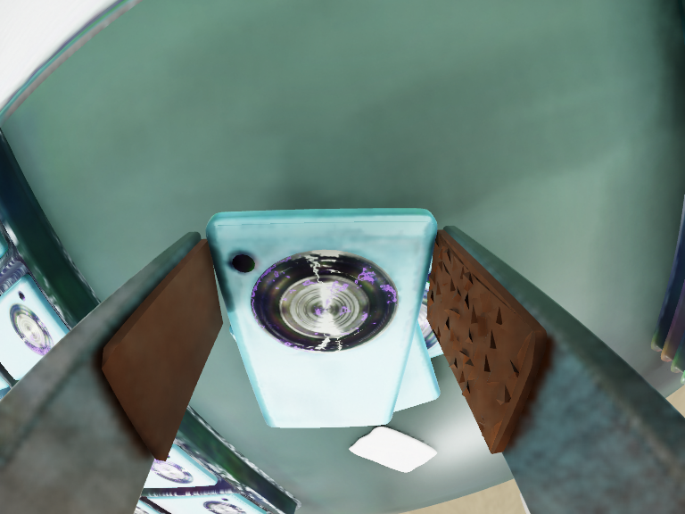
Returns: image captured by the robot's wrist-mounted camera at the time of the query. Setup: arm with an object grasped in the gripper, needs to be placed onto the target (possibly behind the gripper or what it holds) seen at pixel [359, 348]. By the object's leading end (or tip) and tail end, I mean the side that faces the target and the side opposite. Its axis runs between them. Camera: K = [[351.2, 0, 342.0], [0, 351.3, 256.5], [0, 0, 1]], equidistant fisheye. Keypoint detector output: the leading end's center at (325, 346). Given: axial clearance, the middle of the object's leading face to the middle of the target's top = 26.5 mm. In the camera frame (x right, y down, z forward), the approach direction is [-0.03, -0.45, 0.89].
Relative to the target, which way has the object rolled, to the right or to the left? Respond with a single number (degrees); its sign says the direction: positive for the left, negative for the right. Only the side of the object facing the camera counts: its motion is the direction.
-21

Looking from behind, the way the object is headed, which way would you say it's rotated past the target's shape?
Clockwise.

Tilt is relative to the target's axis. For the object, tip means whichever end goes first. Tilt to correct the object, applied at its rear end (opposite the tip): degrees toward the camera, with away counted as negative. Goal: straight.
11°

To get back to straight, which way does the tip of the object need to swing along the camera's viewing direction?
Away from the camera

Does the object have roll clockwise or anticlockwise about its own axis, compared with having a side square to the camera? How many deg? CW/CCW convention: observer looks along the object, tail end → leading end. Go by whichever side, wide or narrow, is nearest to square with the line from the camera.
1° anticlockwise

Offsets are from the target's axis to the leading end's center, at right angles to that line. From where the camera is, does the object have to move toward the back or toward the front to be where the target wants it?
back

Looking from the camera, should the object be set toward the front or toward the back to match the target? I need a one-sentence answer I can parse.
It should be set toward the back.

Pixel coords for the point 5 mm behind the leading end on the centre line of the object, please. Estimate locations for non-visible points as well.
(325, 358)

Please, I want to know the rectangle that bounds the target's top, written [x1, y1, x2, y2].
[248, 223, 440, 426]

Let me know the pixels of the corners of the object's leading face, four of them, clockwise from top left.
(207, 210), (434, 206), (389, 413), (267, 416)

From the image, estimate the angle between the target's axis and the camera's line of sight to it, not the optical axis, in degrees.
42

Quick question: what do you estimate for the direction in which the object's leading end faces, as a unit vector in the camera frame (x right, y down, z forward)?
[-0.05, -0.62, 0.79]

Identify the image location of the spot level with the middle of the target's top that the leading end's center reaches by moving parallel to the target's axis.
(326, 302)

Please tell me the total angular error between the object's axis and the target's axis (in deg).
11
